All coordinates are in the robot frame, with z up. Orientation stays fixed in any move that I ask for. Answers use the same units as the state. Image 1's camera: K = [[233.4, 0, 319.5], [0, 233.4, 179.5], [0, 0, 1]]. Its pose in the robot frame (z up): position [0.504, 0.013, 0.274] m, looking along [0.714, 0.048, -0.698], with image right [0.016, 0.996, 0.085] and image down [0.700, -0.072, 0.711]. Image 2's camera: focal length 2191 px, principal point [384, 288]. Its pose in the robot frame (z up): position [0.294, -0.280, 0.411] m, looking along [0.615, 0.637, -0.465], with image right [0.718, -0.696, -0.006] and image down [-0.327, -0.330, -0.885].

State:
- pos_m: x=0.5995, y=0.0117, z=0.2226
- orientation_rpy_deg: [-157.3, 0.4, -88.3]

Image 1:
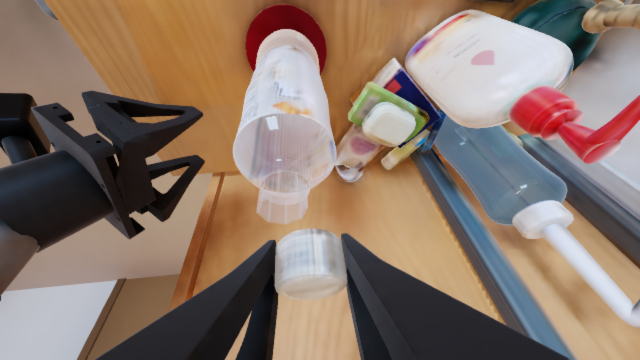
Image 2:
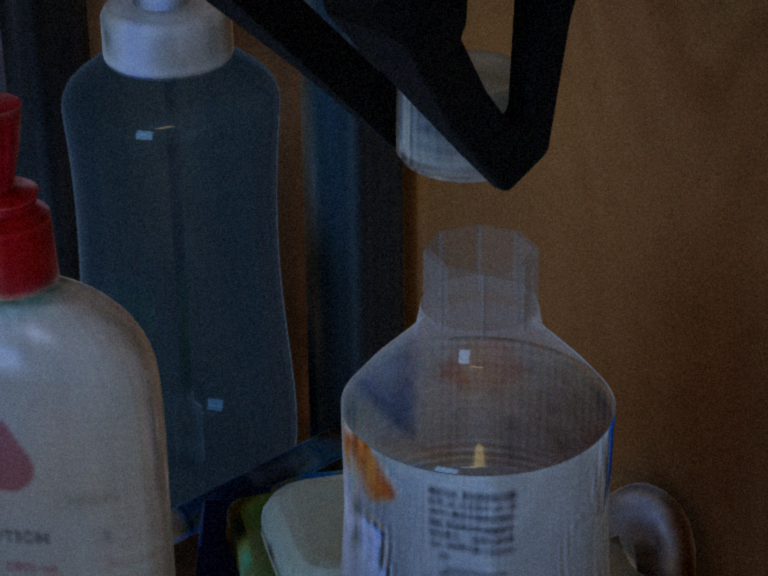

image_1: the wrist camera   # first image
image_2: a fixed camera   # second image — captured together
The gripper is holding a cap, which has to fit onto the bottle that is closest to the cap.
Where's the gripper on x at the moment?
0.5995 m

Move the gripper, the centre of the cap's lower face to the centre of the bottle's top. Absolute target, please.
x=0.5925, y=0.0002, z=0.2076

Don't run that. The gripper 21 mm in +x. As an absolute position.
x=0.6205, y=0.0117, z=0.2226
